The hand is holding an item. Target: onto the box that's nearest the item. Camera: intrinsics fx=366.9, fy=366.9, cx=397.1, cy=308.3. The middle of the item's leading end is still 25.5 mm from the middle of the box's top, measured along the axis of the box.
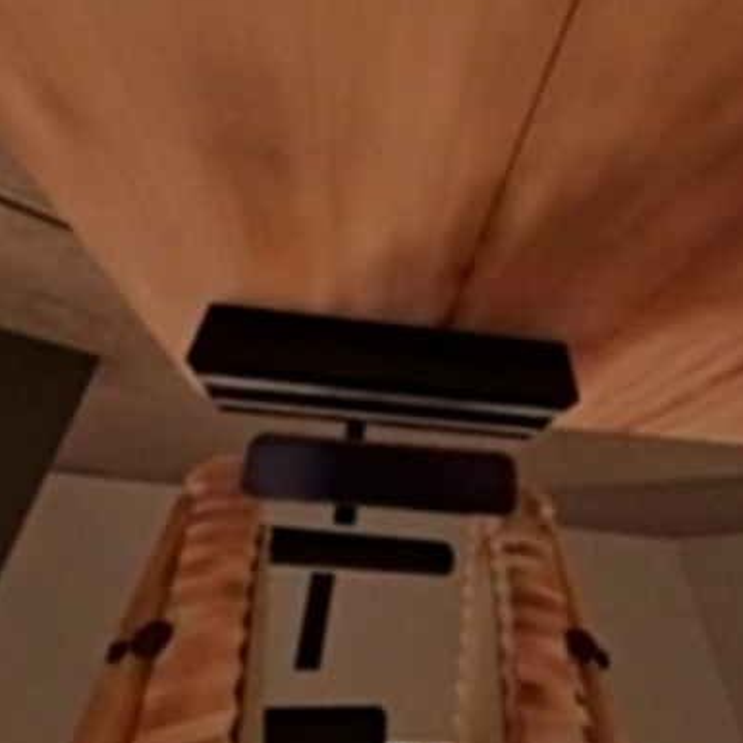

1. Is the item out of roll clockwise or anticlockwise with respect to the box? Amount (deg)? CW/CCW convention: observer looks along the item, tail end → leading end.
1 deg clockwise
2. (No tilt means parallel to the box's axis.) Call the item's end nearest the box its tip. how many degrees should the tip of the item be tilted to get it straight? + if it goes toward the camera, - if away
-15°
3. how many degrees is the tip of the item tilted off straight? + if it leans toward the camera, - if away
+15°
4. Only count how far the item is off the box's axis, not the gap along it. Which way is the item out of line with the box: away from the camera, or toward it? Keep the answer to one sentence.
It is out of line toward the camera.
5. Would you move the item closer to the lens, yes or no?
No
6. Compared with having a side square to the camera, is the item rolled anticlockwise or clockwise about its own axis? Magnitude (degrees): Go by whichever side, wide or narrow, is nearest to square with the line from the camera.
5 deg clockwise
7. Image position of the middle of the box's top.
(383, 408)
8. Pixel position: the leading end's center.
(381, 443)
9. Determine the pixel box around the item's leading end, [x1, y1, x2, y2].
[253, 430, 514, 452]
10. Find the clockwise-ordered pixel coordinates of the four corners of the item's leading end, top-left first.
(253, 430), (514, 452), (463, 451), (284, 436)
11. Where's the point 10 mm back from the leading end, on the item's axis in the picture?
(378, 473)
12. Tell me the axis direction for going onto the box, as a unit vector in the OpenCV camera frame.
[0.05, -0.80, 0.60]
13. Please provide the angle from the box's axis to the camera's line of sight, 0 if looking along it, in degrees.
68
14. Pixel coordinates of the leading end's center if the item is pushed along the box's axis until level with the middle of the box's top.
(385, 378)
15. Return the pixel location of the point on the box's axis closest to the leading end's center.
(379, 465)
